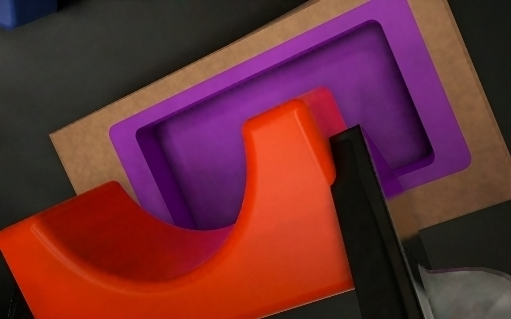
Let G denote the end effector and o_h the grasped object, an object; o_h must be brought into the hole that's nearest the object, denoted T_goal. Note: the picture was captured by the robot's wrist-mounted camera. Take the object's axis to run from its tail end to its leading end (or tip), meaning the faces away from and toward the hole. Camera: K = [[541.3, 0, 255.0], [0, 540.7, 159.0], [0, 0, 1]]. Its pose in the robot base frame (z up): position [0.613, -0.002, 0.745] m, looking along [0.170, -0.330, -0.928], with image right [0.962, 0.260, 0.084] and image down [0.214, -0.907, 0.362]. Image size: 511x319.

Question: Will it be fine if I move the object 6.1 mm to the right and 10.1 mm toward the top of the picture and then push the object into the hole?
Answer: Yes. It's already straight, so go ahead.
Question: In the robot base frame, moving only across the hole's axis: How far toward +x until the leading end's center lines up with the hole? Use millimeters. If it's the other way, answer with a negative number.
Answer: 3.0
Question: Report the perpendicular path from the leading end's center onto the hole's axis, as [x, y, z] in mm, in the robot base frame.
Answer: [3.0, 11.5, 0.2]
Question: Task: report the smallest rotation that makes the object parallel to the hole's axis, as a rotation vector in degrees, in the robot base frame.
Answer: [-1, 0, 0]
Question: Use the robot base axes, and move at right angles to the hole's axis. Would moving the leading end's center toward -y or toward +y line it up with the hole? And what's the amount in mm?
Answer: +y, 11.5 mm
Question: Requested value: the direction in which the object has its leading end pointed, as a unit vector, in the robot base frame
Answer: [0.37, -0.07, -0.93]
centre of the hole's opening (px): (274, 145)
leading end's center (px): (224, 206)
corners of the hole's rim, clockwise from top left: (132, 131), (377, 15), (438, 161), (188, 254)
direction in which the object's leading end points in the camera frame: [0.26, -0.20, 0.95]
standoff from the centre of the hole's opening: 19.6 mm
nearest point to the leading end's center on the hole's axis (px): (252, 160)
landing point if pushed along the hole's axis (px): (249, 185)
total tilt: 1°
